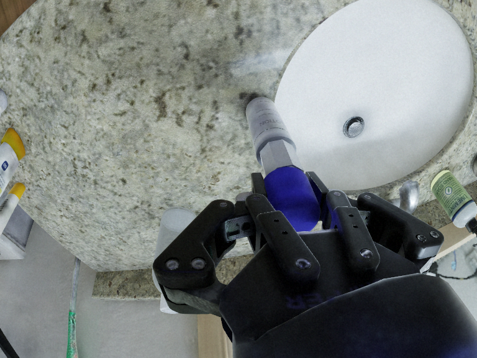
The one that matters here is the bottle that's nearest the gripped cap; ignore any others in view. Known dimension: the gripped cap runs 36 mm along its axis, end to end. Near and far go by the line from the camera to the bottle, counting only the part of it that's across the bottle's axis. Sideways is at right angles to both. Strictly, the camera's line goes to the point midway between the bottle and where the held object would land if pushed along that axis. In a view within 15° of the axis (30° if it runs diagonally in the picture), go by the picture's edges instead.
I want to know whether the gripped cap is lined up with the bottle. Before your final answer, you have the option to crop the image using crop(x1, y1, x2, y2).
crop(210, 130, 330, 250)
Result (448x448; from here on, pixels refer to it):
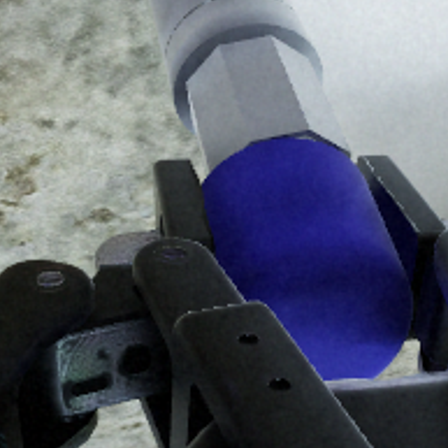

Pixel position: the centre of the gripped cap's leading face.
(280, 218)

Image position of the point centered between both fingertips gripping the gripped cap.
(270, 200)

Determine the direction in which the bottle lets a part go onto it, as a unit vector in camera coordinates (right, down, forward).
[-0.09, -0.68, 0.73]

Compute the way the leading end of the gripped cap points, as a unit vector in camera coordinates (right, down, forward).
[-0.01, -0.55, 0.84]

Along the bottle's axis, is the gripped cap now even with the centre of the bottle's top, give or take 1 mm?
no

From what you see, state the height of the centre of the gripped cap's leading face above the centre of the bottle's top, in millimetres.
7.9

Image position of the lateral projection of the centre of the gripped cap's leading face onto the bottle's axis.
(293, 216)

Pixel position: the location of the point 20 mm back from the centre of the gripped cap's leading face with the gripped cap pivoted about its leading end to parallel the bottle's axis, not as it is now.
(306, 298)

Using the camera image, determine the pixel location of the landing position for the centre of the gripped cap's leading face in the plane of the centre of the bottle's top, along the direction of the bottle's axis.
(271, 190)

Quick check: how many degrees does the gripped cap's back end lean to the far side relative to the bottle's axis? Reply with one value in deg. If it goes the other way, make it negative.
-11

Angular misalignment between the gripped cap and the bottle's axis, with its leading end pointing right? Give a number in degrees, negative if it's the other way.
1

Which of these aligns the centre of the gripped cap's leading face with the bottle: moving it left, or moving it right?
right

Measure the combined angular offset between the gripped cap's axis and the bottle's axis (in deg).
11
